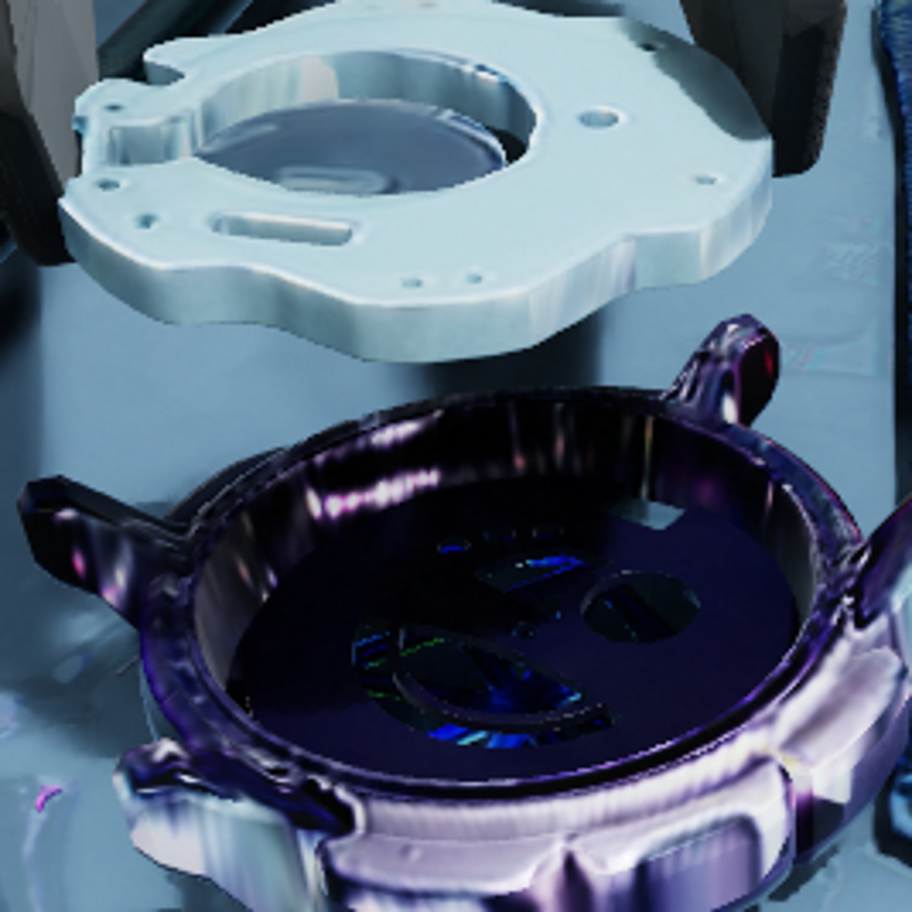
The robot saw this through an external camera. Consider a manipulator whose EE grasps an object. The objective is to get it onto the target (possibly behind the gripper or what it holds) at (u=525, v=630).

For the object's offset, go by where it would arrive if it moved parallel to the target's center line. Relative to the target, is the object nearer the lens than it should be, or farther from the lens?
Farther
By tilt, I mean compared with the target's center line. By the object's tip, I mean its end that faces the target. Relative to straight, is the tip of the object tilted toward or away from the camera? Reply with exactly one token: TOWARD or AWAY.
AWAY
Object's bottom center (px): (425, 179)
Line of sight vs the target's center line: 51°
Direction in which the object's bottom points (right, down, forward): [-0.03, 0.75, 0.66]
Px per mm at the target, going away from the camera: 9.1
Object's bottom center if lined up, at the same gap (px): (476, 185)
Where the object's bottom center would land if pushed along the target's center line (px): (483, 622)
